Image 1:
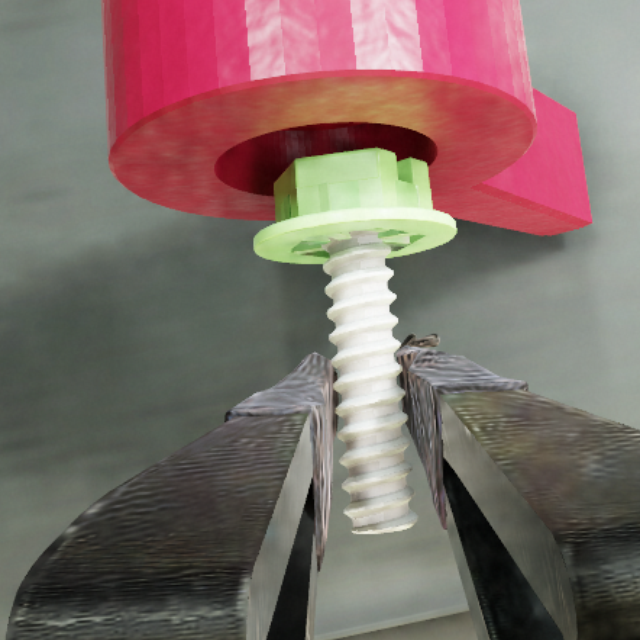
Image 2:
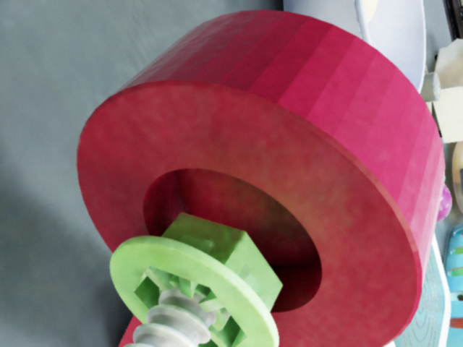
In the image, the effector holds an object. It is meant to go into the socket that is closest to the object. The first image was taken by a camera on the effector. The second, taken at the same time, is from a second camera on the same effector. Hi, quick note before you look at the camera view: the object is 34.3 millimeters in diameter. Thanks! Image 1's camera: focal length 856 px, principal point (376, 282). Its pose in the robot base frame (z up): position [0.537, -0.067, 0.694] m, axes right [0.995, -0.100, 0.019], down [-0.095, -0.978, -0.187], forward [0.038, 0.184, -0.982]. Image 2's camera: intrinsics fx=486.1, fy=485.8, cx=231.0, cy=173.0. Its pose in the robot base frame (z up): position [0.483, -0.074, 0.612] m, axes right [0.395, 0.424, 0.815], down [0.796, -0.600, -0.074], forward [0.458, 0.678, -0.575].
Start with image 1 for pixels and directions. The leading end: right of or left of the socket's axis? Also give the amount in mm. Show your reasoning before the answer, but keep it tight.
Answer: Leading end at (349, 171), socket at (327, 164)
Gap along the axis ≈ 0.6 mm
Pushed straight in, it lands at (348, 168)
Its miss has a component of 21.3 px right
Scale that way ≈ 5.87 px/mm
Offset = 21.3 / 5.87 = 3.6 mm
Answer: right, 3.6 mm

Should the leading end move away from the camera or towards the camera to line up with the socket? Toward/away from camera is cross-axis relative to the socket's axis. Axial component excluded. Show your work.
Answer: Image 1: leading end at (349, 171), socket at (327, 164)
Image 2: leading end at (220, 262), socket at (226, 247)
Let g be the gap along the axis, d the offset away from image 1's camera, and s the offset to the right in image 1
s ≈ 3.6 mm
In image 1 it looks 1.5 mm out along the axis: 0.95 g + 0.32 d = 1.5
In image 2 it looks 0.5 mm across the axis (right is positive): -0.69 d + 0.72 s = 0.5
Solving: g = 0.6 mm, d = 3.0 mm
Answer: towards

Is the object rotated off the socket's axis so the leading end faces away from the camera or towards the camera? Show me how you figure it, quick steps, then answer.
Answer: If it were straight, the object would be seen about 72° from end-on
It's seen about 74° from end-on
Its tail end leans 74 - 72 = 2° away from the camera, so its leading end points towards the camera
Answer: towards
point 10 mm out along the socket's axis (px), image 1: (332, 221)
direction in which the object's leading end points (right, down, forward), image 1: [-0.09, -0.98, 0.15]
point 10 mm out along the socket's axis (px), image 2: (202, 286)
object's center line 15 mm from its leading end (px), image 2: (180, 322)
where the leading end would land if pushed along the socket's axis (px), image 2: (221, 260)

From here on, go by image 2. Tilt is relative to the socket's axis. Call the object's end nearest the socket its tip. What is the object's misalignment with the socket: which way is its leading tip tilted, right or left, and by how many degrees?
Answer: Right, 2 degrees
